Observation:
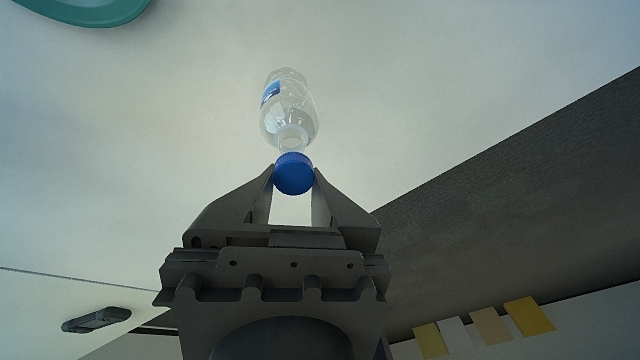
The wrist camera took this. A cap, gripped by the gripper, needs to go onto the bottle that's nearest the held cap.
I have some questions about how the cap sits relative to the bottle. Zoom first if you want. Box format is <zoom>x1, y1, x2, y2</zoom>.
<zoom>250, 120, 350, 220</zoom>
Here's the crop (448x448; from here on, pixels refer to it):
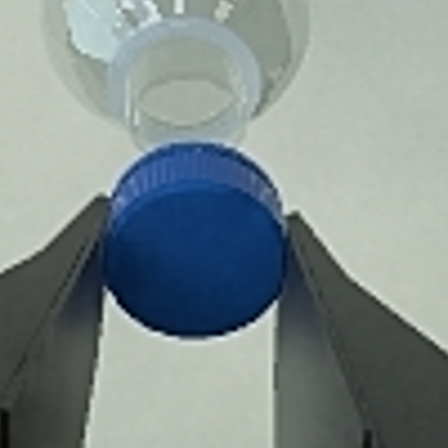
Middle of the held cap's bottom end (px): [196, 221]
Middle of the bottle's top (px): [188, 122]
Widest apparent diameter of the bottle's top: 122 px
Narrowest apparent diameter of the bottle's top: 99 px
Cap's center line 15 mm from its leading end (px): [196, 267]
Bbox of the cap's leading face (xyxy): [107, 140, 283, 294]
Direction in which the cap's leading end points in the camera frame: [-0.11, -0.53, 0.84]
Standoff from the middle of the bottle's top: 32.2 mm
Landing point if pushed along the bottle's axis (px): [187, 113]
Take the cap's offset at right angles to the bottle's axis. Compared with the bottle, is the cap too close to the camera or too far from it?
Too close
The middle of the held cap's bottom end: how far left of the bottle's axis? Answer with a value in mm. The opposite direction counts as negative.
0.1
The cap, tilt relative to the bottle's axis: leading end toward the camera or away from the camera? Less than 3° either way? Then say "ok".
Away
